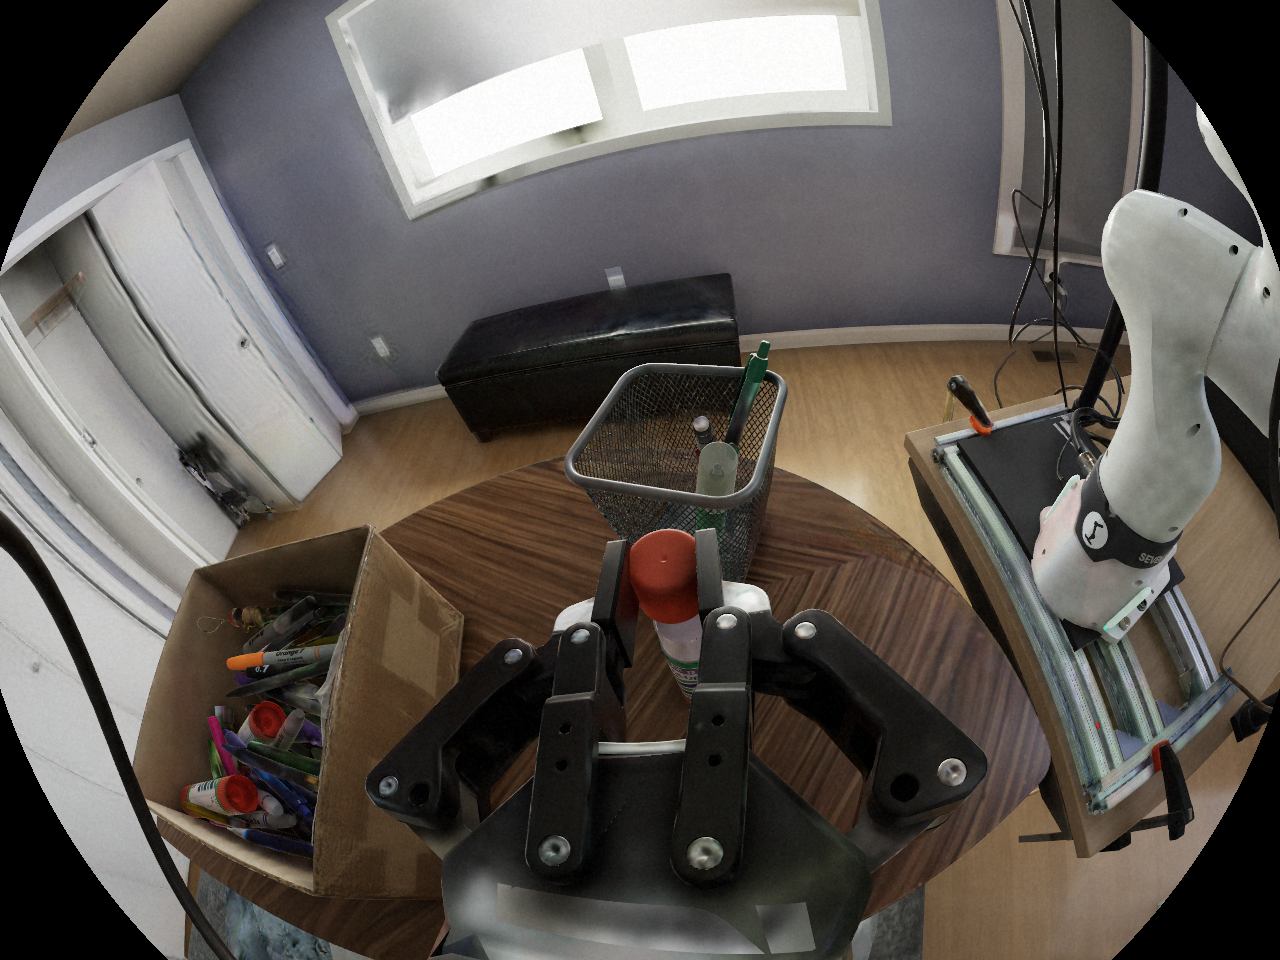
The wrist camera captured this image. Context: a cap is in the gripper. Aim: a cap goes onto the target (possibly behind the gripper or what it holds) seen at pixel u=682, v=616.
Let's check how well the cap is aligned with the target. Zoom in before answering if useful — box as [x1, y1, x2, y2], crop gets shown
[620, 510, 780, 670]
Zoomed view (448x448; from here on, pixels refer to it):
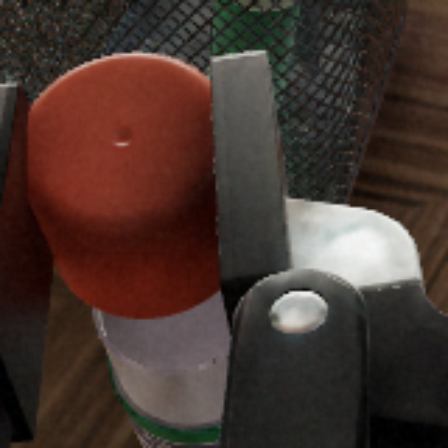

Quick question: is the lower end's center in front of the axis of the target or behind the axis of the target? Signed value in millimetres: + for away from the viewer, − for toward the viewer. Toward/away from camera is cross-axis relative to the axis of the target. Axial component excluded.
2.9

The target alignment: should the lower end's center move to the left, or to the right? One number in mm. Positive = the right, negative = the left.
0.2

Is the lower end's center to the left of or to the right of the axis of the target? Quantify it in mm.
Left, 0.2 mm

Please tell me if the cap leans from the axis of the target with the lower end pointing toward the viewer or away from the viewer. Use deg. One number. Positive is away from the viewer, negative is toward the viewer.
-1
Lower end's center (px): [151, 228]
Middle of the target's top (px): [175, 297]
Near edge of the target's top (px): [200, 371]
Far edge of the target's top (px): [152, 227]
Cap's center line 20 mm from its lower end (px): [124, 144]
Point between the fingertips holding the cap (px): [131, 132]
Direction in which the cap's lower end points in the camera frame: [0.21, 0.68, 0.70]
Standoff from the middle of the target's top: 15.3 mm
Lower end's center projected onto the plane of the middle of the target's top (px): [168, 280]
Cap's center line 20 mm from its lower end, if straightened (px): [123, 145]
